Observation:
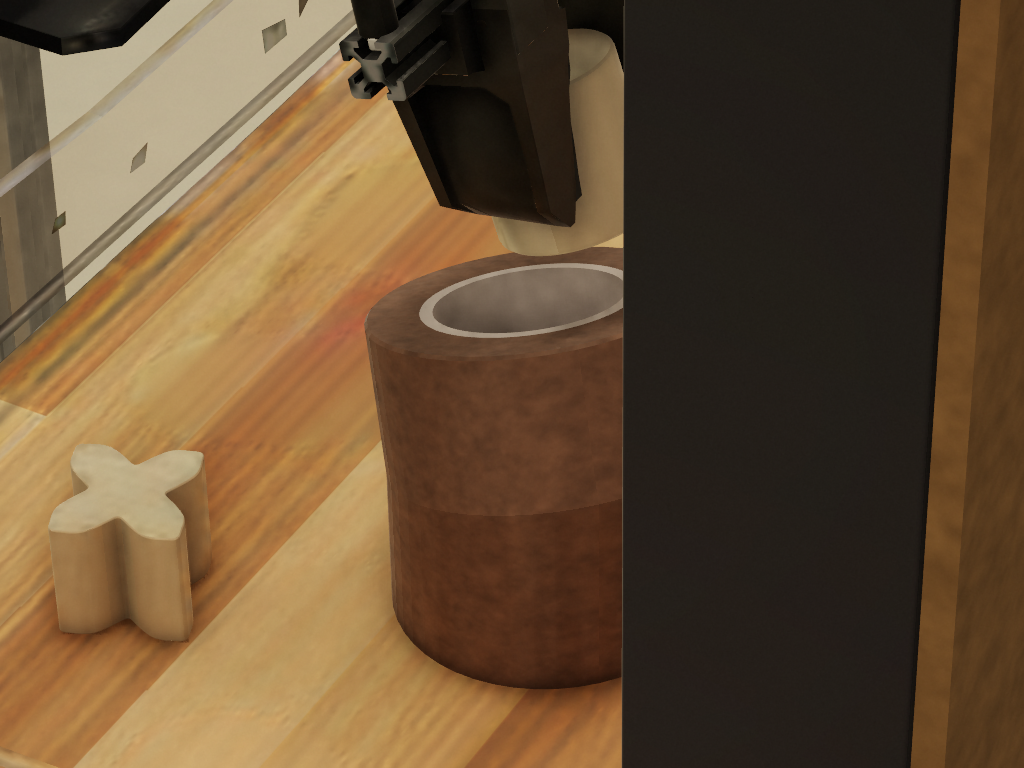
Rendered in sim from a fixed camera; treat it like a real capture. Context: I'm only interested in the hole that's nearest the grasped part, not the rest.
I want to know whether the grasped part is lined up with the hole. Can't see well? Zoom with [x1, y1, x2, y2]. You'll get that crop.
[320, 0, 860, 540]
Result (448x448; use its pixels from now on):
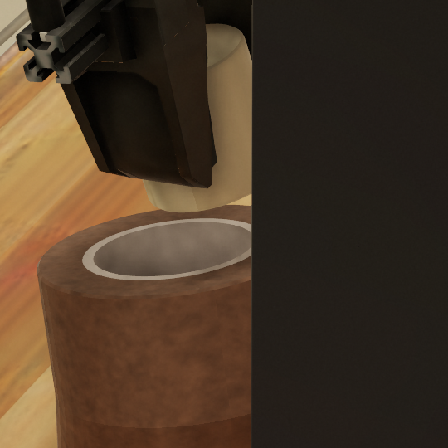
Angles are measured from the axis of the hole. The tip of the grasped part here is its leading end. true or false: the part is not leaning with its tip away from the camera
false
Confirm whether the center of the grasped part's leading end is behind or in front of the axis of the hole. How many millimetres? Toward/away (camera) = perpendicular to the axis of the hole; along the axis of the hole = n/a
in front, 8 mm
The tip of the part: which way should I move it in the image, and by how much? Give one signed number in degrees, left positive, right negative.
9°
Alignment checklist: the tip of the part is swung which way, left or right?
right
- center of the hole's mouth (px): (173,248)
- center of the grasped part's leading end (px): (215,180)
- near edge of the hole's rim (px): (176,274)
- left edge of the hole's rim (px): (93,259)
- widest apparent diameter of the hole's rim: 162 px
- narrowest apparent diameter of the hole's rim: 50 px
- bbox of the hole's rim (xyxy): [93, 222, 254, 276]
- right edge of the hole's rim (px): (254,237)
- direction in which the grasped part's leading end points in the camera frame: [0.28, 0.86, 0.42]
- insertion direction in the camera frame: [0.13, 0.94, 0.33]
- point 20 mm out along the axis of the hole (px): (161,158)
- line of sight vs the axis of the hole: 72 degrees
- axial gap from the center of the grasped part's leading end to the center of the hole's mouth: 16 mm
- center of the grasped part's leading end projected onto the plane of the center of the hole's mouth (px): (225,253)
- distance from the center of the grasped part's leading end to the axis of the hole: 13 mm
